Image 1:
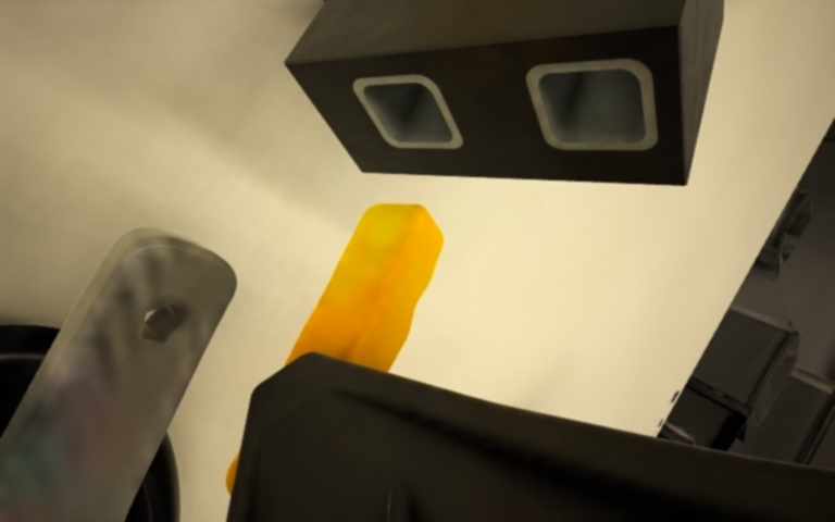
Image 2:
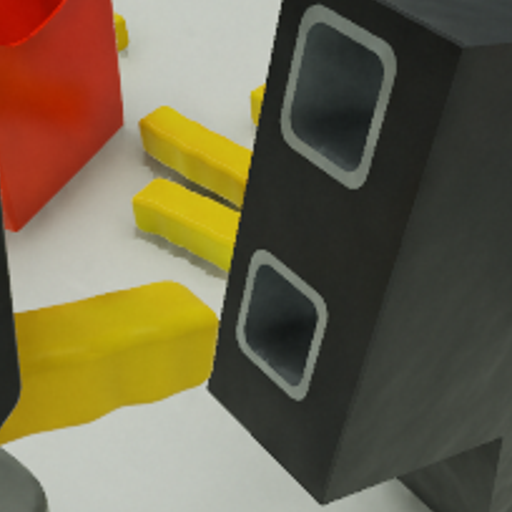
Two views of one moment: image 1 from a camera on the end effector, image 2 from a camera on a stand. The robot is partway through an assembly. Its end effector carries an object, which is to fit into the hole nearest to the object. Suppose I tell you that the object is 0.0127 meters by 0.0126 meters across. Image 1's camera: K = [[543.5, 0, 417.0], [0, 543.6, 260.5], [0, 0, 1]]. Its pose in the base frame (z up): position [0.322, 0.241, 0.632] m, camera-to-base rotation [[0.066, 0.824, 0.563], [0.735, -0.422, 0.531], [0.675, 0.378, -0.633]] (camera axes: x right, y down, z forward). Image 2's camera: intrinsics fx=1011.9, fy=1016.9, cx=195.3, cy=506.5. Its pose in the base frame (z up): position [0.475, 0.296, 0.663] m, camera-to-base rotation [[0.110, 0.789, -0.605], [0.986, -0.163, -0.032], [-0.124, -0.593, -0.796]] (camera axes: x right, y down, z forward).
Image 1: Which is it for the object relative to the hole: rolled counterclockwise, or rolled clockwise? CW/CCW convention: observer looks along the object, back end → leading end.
Counterclockwise

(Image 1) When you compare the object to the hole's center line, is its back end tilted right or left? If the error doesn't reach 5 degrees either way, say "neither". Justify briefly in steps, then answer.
Leading end at (412, 216)
20 mm back along its center line: (366, 312)
If it were straight, that would be at (367, 312)
The difference has a component of 0.9 px left
At about 6.01 px/mm, that's 0.9 / 6.01 = 0.1 mm
Its back end leans asin(0.1 / 20) = 0° that way
Final answer: neither

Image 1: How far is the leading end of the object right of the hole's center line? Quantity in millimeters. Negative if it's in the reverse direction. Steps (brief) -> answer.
Leading end at (412, 216), hole at (408, 114)
Gap along the axis ≈ 20.1 mm
Pushed straight in, it lands at (450, 133)
Its miss has a component of 46.6 px right
Scale that way ≈ 5.12 px/mm
Offset = 46.6 / 5.12 = 9.1 mm
Final answer: 9.1

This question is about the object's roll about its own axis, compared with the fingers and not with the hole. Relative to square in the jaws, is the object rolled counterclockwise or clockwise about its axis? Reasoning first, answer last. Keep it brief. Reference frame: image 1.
Across its leading end, its midline runs from (387, 214) to (438, 217)
Square in the fingers, that would run from (390, 217) to (435, 214)
So it's rolled about 9° clockwise
Final answer: Clockwise

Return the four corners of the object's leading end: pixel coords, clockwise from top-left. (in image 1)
(373, 197), (425, 198), (450, 234), (400, 231)

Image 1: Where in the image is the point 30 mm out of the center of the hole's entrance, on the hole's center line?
(342, 240)

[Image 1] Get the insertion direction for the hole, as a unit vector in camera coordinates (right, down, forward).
[0.37, -0.84, 0.40]

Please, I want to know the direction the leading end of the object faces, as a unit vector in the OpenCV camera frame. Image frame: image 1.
[0.38, -0.83, 0.41]

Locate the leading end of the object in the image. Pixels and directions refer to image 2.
(200, 330)

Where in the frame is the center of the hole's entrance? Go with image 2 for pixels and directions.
(278, 325)

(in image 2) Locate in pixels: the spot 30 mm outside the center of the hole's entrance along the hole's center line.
(114, 368)

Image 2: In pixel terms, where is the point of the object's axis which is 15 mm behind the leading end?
(106, 353)

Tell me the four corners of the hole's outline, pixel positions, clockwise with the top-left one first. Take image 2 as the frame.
(259, 256), (321, 308), (298, 393), (241, 340)

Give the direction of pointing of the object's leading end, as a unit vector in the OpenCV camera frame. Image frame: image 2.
[0.82, -0.29, 0.49]

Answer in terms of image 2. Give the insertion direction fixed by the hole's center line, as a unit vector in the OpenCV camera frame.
[0.82, -0.29, 0.49]

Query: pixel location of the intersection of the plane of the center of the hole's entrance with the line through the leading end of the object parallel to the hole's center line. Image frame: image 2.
(310, 302)
